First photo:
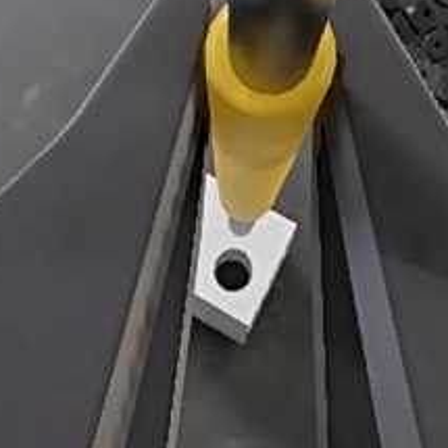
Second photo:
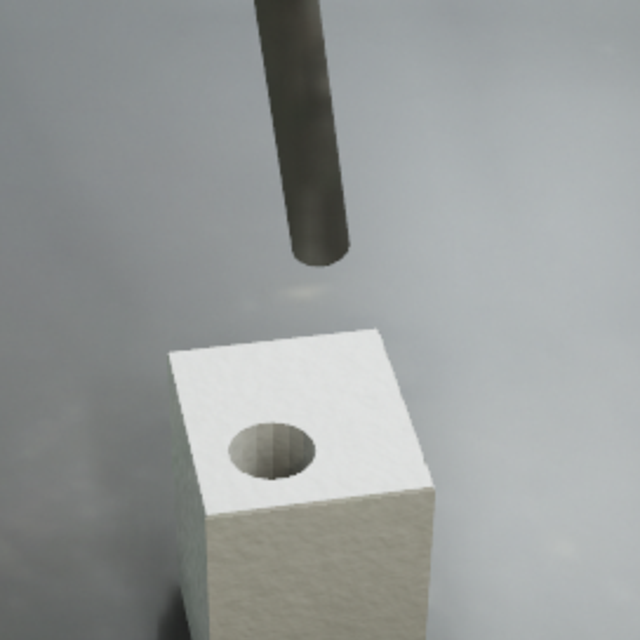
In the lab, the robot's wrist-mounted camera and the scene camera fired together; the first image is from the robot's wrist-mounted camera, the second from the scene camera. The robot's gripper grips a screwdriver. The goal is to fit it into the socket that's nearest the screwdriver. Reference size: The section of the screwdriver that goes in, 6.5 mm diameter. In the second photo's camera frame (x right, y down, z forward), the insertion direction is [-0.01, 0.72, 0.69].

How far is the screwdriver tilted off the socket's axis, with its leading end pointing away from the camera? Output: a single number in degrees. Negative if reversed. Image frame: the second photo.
4
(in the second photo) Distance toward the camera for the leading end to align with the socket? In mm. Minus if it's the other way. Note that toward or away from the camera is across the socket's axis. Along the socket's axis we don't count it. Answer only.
3.3
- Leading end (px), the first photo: (241, 222)
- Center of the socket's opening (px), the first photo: (233, 269)
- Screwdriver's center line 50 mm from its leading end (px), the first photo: (243, 208)
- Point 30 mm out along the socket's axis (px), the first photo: (237, 248)
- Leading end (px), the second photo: (321, 251)
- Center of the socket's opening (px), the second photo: (272, 450)
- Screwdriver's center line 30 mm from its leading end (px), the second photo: (289, 22)
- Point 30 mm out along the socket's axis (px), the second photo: (270, 245)
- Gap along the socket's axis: 26.8 mm
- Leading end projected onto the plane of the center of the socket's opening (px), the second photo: (319, 433)
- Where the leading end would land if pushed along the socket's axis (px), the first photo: (237, 243)
